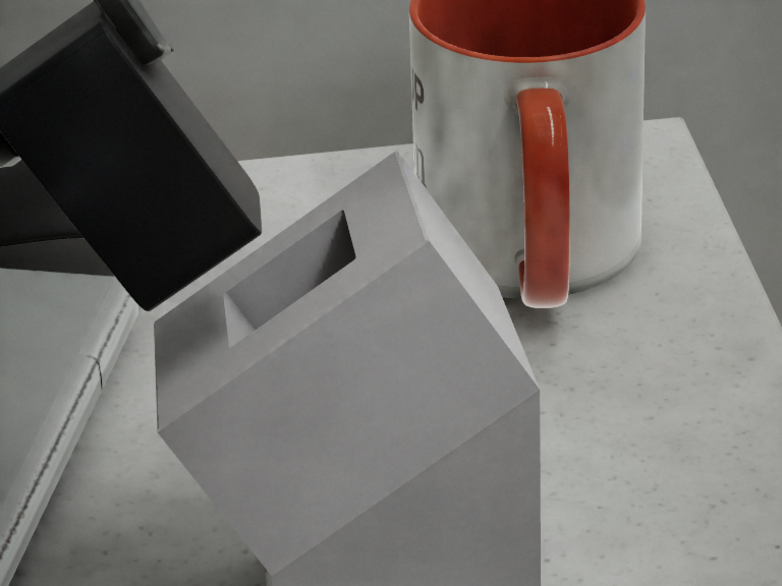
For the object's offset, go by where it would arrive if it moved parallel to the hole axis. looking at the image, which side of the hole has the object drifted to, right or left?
left
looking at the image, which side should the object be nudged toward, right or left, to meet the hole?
right
